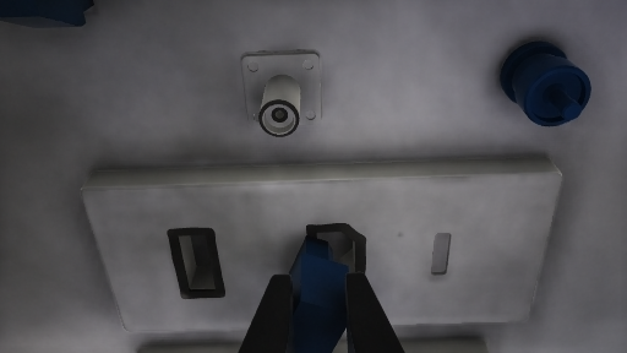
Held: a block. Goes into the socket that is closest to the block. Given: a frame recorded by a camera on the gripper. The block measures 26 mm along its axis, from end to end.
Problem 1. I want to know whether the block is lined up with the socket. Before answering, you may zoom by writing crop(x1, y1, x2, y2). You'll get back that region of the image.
crop(230, 153, 430, 353)
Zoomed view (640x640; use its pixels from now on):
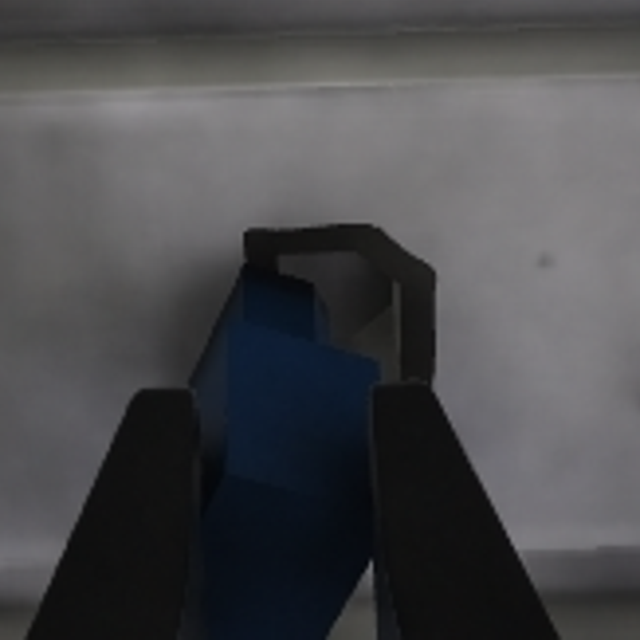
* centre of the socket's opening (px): (340, 342)
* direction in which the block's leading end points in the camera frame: [-0.01, -0.52, 0.86]
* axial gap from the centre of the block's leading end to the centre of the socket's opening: 1 mm
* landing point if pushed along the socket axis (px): (254, 345)
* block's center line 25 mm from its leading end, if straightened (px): (252, 590)
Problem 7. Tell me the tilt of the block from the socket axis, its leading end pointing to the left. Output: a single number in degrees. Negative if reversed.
0
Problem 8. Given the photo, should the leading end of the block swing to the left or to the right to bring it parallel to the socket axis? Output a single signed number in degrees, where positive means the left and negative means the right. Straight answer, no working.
0
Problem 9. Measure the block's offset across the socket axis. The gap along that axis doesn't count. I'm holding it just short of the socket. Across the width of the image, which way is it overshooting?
To the left.
